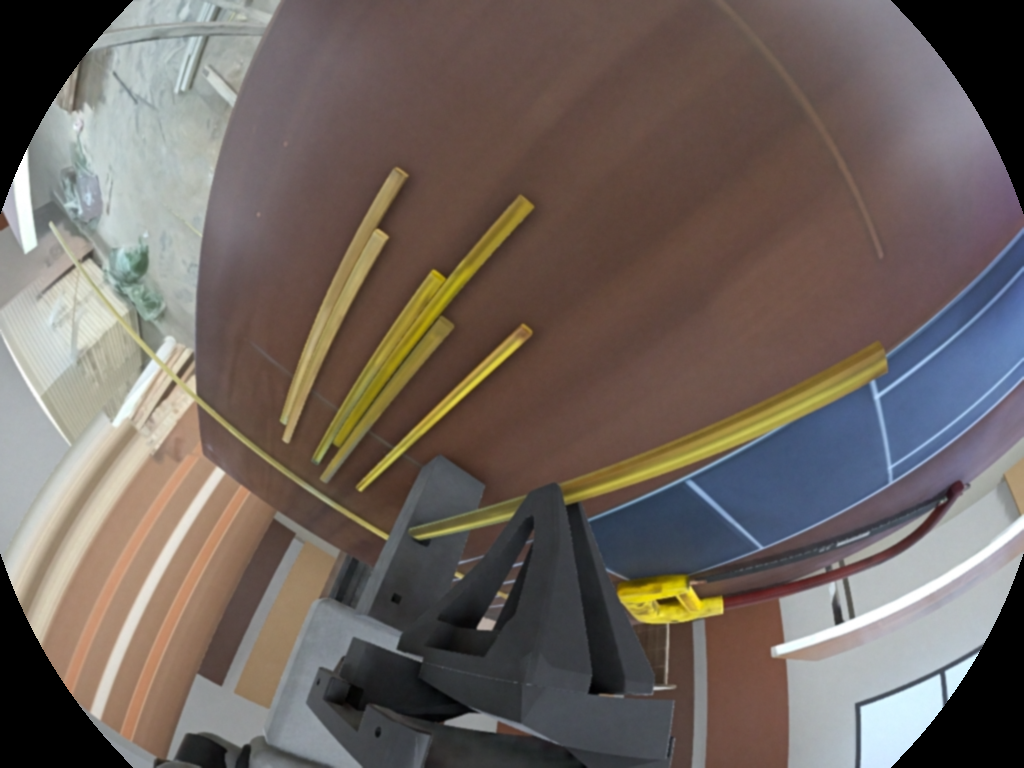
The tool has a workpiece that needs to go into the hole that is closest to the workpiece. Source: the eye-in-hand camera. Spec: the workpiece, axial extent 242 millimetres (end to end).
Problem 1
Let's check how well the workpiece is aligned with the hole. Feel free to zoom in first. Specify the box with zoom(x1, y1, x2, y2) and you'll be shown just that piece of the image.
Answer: zoom(360, 480, 460, 580)
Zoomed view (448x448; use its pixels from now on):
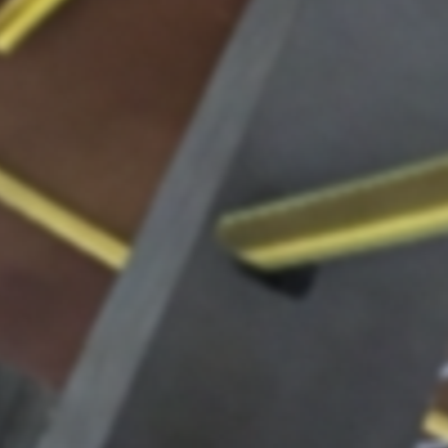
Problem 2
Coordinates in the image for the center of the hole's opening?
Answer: (274, 263)
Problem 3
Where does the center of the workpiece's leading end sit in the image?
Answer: (246, 242)
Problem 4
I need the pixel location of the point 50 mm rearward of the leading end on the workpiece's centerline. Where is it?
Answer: (438, 198)
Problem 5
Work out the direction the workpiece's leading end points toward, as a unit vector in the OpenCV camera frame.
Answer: [-0.65, 0.42, 0.63]
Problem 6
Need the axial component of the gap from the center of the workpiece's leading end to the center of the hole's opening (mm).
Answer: 1.6 mm
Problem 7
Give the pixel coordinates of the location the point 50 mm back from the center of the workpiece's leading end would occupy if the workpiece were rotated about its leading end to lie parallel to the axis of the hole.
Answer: (428, 155)
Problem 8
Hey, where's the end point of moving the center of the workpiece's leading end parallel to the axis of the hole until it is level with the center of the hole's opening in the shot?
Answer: (242, 244)
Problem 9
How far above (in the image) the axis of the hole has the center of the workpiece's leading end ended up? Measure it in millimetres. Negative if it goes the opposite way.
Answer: +4.3
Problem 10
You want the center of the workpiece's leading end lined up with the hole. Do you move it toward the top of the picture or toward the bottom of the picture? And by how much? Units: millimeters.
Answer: down, 4.3 mm
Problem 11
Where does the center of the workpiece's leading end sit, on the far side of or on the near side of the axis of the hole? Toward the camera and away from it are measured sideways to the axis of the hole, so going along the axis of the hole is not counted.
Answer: near side
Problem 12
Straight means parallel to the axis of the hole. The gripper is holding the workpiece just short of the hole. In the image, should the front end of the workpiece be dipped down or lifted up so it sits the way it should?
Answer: down
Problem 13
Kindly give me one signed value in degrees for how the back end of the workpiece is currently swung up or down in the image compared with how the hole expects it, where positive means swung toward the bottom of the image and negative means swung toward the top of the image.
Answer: +5.9°
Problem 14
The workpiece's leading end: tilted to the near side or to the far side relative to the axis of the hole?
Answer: far side
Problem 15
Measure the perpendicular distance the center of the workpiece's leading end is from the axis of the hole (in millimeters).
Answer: 5.6 mm
